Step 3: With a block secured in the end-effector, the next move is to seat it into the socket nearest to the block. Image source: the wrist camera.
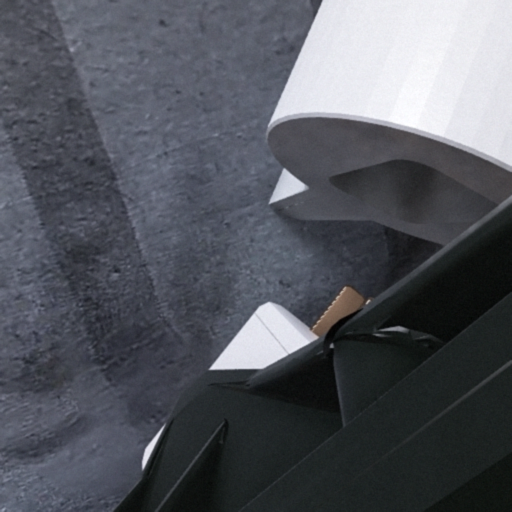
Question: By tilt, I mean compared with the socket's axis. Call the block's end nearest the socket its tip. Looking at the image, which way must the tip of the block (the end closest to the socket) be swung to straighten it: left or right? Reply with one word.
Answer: left

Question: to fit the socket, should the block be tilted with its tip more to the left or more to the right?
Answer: left

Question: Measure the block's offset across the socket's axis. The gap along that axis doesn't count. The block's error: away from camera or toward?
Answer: Toward the camera.

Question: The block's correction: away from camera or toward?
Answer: Away from the camera.

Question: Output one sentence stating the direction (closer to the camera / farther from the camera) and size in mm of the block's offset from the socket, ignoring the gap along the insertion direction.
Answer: The block is 5.7 mm closer to the camera.
